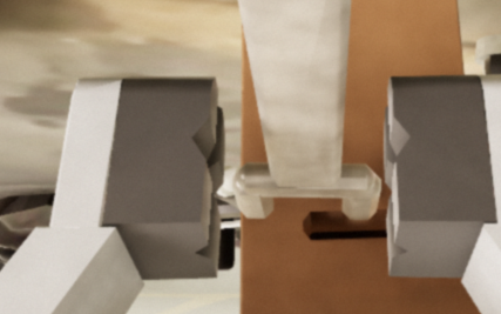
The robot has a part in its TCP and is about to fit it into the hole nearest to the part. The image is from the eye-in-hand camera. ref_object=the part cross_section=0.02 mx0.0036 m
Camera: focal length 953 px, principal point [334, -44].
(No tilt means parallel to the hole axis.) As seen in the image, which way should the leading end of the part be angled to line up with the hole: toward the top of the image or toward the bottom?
top
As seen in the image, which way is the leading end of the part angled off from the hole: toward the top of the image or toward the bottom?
bottom
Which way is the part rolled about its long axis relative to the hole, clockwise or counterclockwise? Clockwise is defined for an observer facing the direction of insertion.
clockwise
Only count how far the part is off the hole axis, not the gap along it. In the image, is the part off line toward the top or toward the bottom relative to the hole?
Toward the bottom
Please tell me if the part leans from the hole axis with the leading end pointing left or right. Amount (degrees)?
left, 0.3 degrees
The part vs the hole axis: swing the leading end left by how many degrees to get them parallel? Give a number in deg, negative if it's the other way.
-0.3
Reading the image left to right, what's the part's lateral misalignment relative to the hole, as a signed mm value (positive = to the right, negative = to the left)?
-9.2 mm
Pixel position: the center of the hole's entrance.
[366, 223]
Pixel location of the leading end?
[308, 208]
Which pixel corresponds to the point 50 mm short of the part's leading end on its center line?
[300, 93]
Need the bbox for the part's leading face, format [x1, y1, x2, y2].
[240, 195, 375, 221]
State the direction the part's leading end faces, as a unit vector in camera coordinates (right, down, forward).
[-0.01, 0.47, 0.88]
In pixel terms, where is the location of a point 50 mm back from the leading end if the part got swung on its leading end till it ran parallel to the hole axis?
[297, 117]
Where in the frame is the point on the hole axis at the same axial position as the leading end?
[370, 203]
